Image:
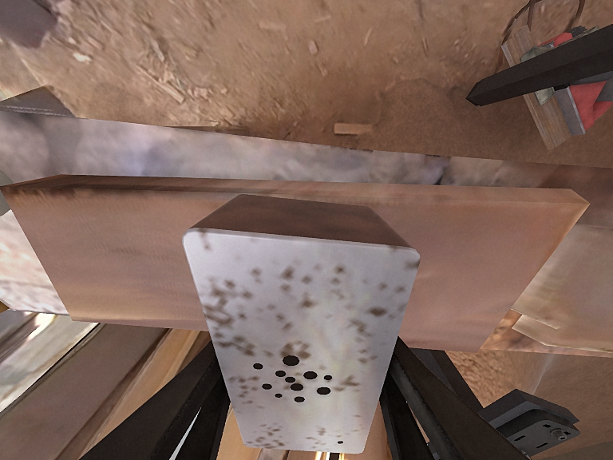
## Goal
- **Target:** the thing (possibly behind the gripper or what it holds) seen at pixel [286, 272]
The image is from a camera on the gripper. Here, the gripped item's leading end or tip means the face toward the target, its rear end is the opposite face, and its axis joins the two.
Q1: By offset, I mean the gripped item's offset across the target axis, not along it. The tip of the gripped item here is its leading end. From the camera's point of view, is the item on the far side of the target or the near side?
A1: The near side
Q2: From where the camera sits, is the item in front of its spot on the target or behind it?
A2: in front
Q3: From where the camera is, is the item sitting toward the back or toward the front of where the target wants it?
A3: front
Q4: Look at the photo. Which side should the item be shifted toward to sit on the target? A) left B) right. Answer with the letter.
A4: A
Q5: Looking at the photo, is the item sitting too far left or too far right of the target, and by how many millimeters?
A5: Too far right, 14.3 mm
